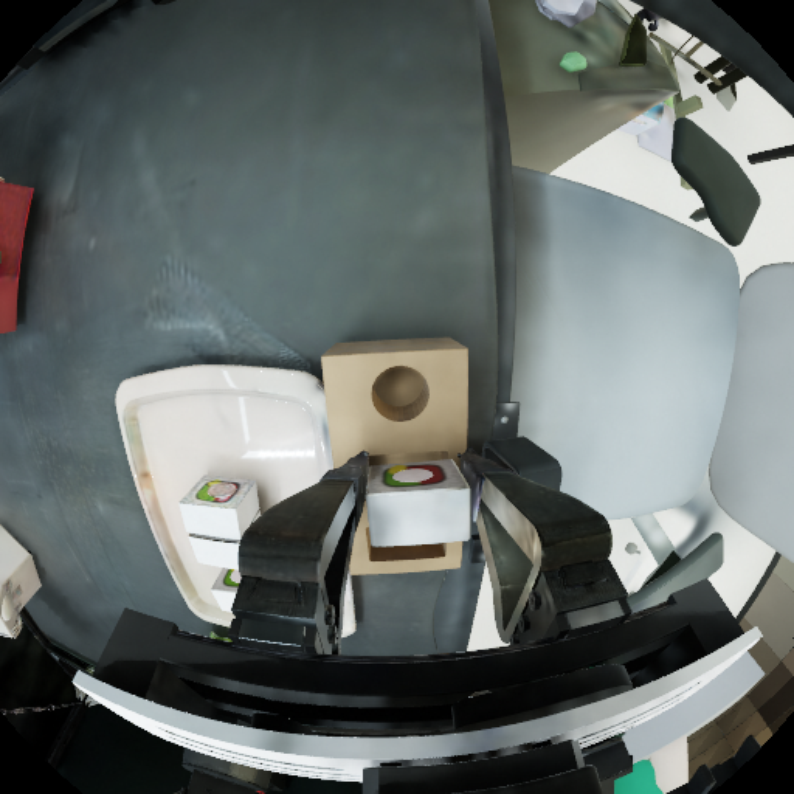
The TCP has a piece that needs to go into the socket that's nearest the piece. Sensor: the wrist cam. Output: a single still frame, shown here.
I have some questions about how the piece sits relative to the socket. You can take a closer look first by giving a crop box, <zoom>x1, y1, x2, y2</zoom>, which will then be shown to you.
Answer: <zoom>300, 410, 470, 580</zoom>
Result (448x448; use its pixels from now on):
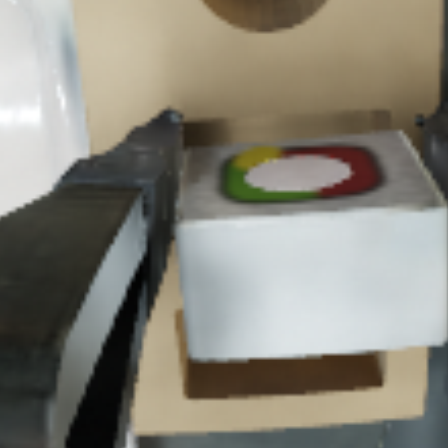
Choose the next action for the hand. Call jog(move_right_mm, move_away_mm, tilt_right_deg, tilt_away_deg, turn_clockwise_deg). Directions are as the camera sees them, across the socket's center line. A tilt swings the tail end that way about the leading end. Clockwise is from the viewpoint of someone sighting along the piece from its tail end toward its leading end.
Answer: jog(-3.4, -2.3, 0, 9, 1)
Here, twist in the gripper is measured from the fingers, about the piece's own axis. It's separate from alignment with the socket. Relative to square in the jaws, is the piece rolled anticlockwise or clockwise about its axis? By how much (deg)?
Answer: Anticlockwise, 4°
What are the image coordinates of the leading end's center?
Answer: (297, 195)
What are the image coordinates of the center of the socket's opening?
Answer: (275, 178)
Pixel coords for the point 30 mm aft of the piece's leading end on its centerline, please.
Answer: (310, 270)
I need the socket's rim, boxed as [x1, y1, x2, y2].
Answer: [153, 107, 391, 242]
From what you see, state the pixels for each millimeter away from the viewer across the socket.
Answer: 5.0
